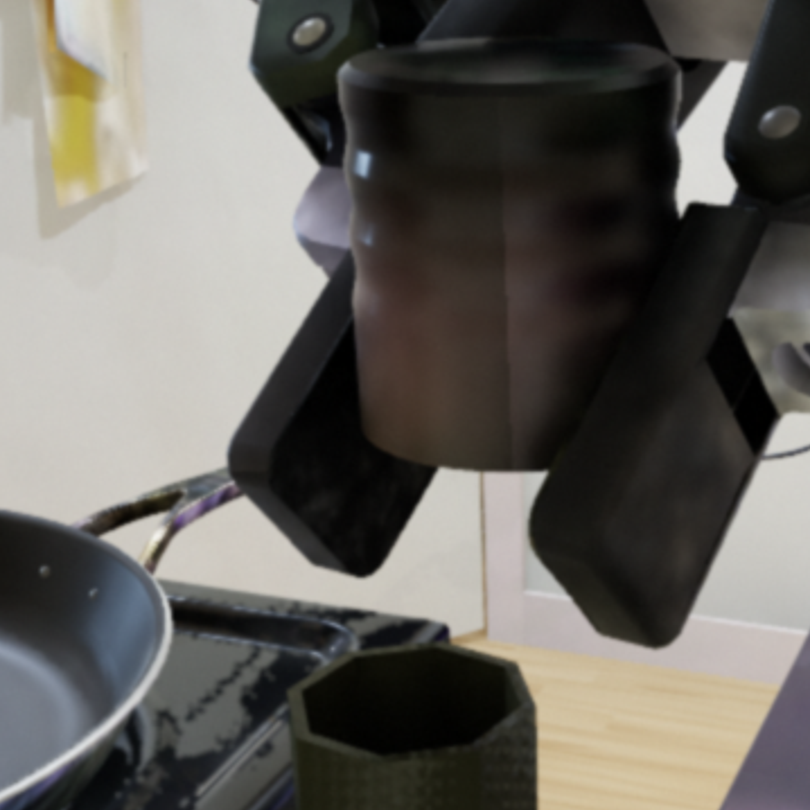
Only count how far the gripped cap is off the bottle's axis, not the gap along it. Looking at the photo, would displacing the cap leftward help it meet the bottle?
Yes

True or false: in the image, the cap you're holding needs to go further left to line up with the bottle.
True

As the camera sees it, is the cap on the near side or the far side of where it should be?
the far side

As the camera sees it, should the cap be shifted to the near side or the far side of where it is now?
the near side

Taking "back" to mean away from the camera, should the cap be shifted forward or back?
forward
